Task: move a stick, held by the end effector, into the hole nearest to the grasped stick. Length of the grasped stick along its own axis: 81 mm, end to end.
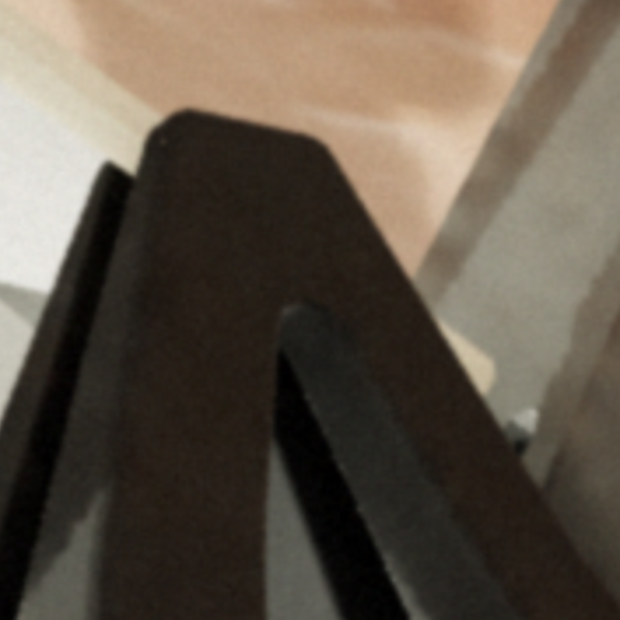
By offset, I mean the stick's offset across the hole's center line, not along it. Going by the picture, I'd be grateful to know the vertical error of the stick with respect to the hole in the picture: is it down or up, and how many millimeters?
Up, 2.1 mm
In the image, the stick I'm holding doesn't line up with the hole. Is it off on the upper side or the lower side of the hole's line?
upper
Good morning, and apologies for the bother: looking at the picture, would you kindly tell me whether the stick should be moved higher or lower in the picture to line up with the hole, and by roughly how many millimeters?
Lower, by 2.1 mm
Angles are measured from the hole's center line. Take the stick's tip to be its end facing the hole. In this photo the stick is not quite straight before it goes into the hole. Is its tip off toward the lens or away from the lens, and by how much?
Away from the lens, 12°
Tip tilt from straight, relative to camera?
12° away from the camera.
